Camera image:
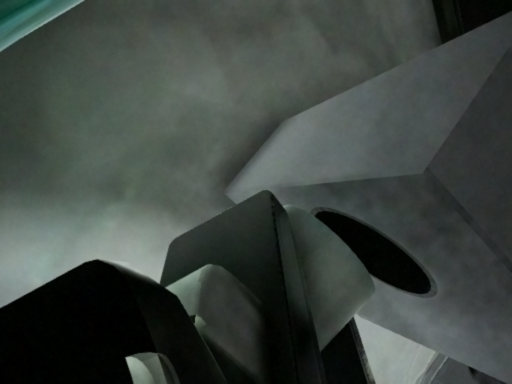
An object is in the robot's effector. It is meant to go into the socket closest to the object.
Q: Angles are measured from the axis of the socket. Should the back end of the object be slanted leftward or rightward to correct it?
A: It should be slanted rightward.

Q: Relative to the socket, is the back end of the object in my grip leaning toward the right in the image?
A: No

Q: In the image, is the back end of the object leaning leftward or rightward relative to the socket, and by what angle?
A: Leftward, 8°

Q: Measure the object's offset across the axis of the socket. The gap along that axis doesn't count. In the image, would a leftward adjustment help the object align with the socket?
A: No
